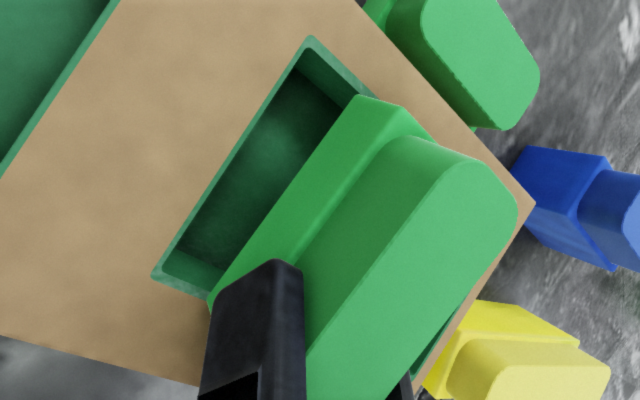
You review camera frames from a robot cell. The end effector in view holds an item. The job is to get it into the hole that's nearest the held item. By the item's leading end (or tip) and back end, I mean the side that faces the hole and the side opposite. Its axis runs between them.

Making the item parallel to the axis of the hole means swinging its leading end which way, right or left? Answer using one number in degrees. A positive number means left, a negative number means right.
0
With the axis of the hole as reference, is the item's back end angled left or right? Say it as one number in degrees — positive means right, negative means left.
0
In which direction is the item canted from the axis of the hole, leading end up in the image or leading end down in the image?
Up
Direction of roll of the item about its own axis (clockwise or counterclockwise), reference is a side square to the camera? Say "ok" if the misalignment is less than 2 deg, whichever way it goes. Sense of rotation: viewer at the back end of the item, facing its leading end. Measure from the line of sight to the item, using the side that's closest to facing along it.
Counterclockwise
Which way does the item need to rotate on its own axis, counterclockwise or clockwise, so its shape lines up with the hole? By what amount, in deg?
0 deg
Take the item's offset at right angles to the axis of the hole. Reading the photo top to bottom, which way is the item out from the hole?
Toward the bottom
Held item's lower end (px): (322, 225)
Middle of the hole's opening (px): (286, 190)
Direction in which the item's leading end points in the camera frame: [-0.42, -0.38, 0.82]
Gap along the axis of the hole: 4.4 mm
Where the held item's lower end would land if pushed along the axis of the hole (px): (315, 220)
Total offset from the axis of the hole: 12.8 mm
